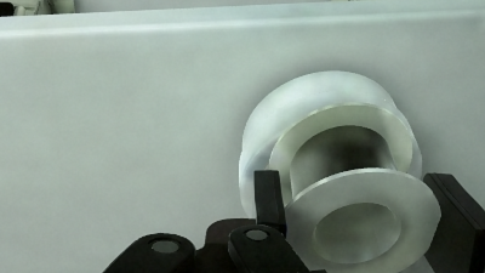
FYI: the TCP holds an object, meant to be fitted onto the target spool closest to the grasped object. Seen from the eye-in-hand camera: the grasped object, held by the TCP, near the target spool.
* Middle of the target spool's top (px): (329, 187)
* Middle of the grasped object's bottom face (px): (338, 161)
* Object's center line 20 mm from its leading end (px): (348, 205)
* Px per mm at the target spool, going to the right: 3.1
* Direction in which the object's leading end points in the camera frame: [0.02, -0.67, 0.74]
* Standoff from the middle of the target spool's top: 2.1 mm
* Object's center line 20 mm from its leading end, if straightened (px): (349, 205)
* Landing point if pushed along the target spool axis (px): (337, 157)
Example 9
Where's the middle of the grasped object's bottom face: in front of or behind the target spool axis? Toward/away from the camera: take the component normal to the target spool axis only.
In front
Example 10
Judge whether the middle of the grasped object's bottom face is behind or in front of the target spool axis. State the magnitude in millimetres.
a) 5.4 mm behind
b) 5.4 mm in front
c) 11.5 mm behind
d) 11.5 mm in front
d
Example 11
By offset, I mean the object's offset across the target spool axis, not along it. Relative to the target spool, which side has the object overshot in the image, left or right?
Right
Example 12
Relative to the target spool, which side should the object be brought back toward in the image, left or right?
Left
